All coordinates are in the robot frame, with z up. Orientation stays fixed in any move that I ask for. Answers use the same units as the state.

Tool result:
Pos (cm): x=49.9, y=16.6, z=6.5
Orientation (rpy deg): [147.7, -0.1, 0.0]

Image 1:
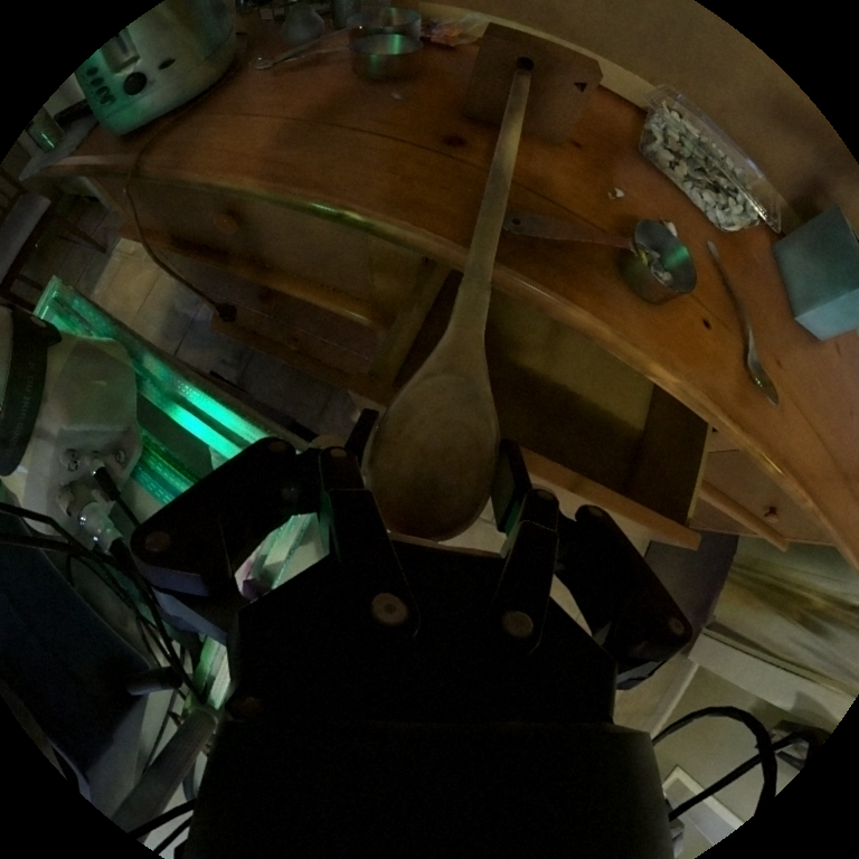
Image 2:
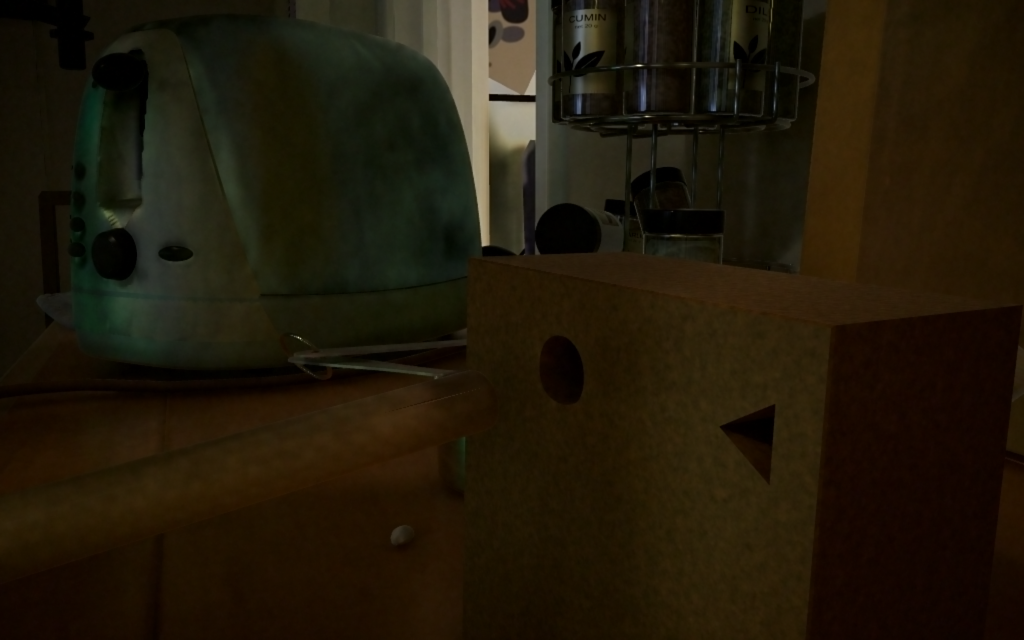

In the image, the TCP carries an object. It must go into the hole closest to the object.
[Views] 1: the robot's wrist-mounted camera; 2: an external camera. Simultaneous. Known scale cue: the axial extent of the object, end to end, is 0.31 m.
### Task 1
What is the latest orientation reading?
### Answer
[147.7, -0.1, 0.0]
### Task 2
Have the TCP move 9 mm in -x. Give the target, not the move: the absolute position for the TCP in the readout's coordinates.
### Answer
x=49.0, y=16.6, z=6.5
